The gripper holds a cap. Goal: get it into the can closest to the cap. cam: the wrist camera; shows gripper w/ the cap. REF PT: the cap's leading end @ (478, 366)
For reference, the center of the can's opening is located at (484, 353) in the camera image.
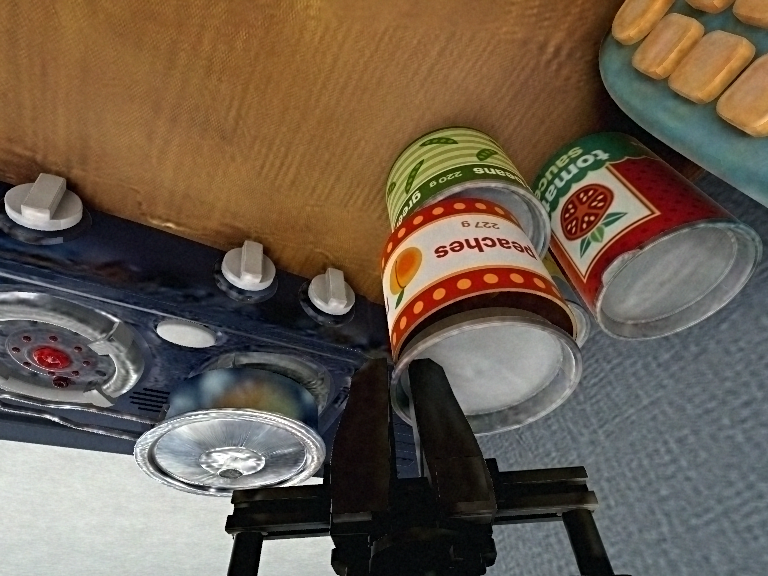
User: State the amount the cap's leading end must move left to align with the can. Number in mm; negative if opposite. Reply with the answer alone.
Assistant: -3.2
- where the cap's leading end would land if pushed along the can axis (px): (477, 361)
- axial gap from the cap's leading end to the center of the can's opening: 2.2 mm
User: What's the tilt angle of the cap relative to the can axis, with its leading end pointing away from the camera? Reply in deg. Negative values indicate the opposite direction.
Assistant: 2
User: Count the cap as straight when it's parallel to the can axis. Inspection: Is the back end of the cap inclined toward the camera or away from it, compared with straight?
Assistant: The back end is inclined 2° toward the camera.
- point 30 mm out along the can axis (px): (511, 431)
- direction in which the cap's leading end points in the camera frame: [-0.06, -0.67, 0.74]
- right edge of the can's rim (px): (573, 327)
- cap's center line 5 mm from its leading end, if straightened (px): (482, 377)
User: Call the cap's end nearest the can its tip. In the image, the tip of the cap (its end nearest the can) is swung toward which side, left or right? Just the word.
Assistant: right
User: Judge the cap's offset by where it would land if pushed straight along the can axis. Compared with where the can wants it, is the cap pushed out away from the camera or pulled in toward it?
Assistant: Pushed out
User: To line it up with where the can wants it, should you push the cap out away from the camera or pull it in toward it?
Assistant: Pull in
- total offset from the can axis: 4.5 mm
